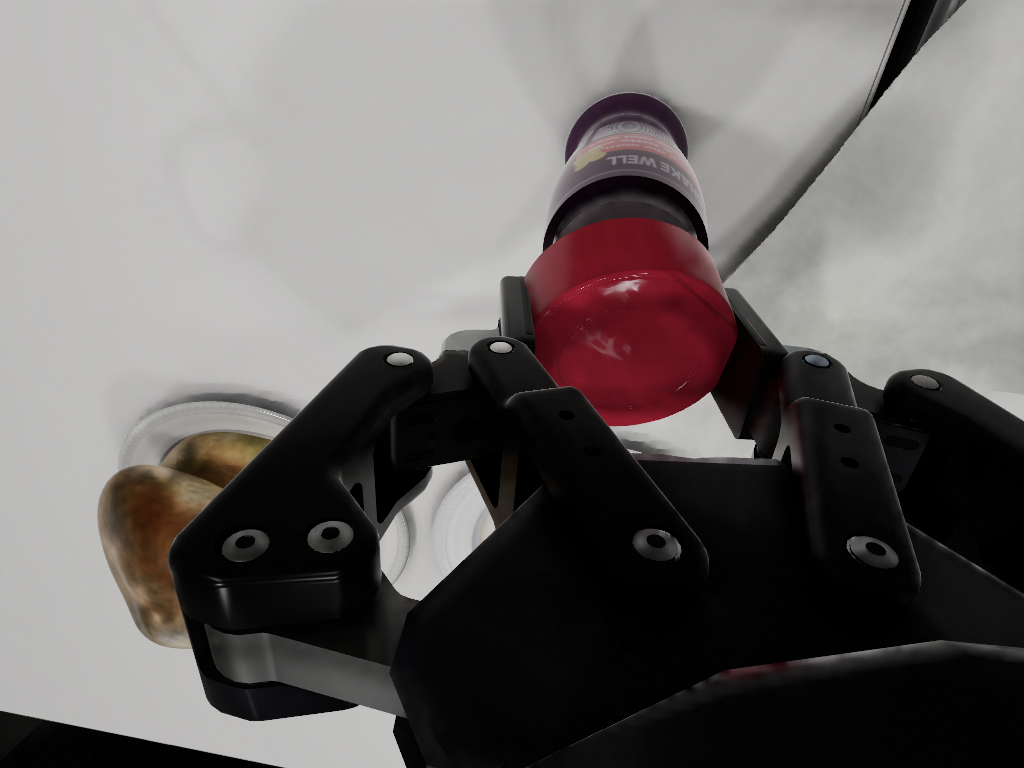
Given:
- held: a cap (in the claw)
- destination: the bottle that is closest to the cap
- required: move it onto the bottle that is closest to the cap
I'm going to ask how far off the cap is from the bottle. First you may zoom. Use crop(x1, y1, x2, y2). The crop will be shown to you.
crop(410, 70, 750, 410)
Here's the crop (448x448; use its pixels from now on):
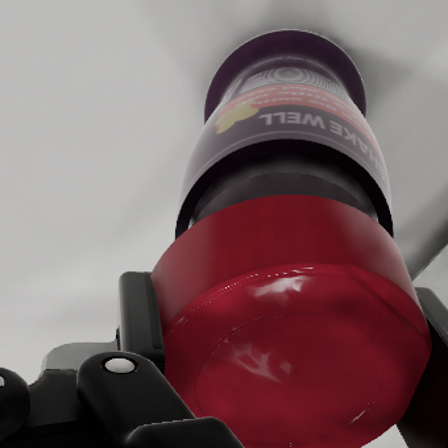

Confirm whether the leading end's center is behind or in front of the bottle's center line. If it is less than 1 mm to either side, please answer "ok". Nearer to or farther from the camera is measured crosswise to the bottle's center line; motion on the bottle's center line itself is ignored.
in front

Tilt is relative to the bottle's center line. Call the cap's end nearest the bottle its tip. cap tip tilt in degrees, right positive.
-8

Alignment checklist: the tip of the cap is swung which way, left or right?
left

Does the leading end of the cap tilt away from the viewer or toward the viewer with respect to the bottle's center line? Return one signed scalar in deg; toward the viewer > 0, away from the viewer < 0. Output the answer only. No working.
12

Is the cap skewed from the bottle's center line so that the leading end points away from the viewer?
no

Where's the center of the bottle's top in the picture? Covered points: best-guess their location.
(281, 269)

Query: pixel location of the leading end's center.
(273, 306)

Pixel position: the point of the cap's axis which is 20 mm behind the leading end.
(287, 380)

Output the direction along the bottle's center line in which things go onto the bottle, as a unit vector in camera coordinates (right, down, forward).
[0.14, -0.58, 0.80]

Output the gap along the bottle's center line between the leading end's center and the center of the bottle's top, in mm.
21 mm

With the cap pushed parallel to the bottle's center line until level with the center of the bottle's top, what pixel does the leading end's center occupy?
(274, 257)
